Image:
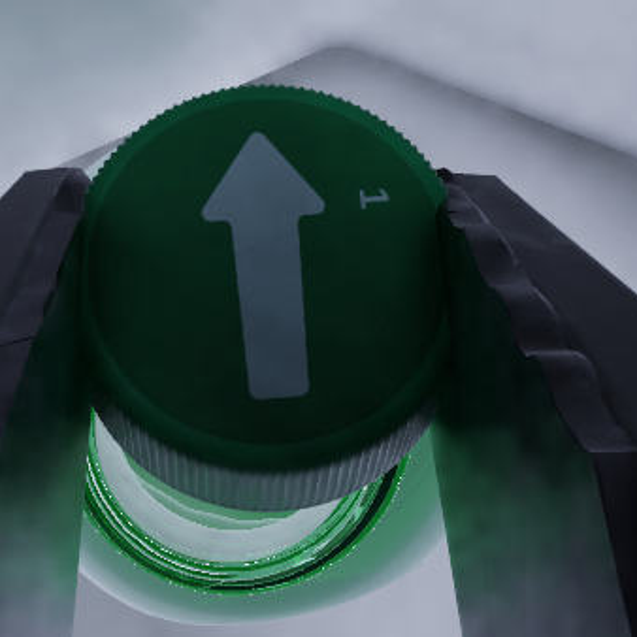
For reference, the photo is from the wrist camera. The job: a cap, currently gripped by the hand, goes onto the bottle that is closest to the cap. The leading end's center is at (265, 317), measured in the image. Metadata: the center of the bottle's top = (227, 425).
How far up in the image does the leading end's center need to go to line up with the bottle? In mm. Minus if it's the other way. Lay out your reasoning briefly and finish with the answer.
Leading end at (265, 317), bottle at (227, 425)
Gap along the axis ≈ 8.2 mm
Pushed straight on, it lands at (266, 313)
Its miss has a component of 112.0 px up in the image
Scale that way ≈ 12.47 px/mm
Offset = 112.0 / 12.47 = 9.0 mm
Answer: -9.0
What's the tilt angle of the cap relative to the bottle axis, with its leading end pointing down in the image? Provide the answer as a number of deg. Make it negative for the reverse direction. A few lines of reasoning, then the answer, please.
Leading end at (265, 317)
10 mm back along its center line: (267, 275)
If it were straight, that would be at (263, 324)
The difference has a component of 48.0 px up in the image
At about 13.97 px/mm, that's 48.0 / 13.97 = 3.4 mm
Its rear end leans asin(3.4 / 10) = 20° that way, so its leading end points down in the image
Answer: 20
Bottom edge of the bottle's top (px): (227, 583)
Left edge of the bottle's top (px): (74, 424)
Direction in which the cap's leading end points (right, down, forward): [0.00, 0.47, 0.88]
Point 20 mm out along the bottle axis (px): (217, 454)
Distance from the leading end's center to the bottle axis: 9.6 mm
